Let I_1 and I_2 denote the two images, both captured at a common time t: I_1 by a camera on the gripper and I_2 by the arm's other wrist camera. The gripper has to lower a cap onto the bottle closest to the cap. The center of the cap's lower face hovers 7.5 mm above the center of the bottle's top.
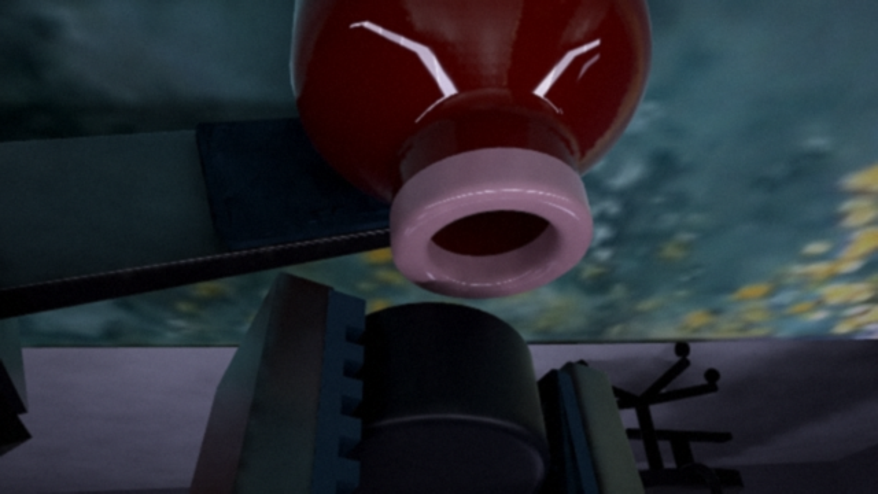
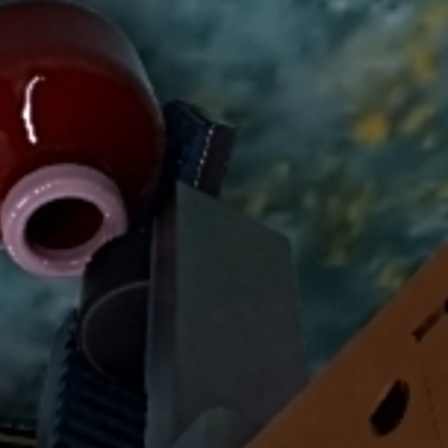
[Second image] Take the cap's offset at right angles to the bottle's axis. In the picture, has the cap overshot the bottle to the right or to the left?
It has overshot to the right.

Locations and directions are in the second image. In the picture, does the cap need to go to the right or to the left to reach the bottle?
It needs to go to the left.

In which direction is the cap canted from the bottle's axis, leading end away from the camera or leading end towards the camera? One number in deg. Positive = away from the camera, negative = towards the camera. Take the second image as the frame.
4

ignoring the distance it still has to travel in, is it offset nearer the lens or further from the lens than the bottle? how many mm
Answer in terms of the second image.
further from the lens, 10.9 mm

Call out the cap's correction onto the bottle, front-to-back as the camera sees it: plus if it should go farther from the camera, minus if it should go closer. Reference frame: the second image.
-10.9 mm
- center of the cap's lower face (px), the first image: [424, 374]
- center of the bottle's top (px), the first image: [491, 253]
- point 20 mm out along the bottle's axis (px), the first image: [516, 441]
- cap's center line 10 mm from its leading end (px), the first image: [429, 450]
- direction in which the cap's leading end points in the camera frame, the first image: [-0.07, -0.67, 0.74]
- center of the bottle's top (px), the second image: [66, 233]
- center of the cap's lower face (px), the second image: [155, 287]
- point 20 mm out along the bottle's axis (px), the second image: [83, 307]
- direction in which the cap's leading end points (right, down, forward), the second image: [0.08, -0.45, 0.89]
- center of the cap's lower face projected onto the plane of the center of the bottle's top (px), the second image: [147, 261]
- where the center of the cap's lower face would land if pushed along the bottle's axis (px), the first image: [421, 318]

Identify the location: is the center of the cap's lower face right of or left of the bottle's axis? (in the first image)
left
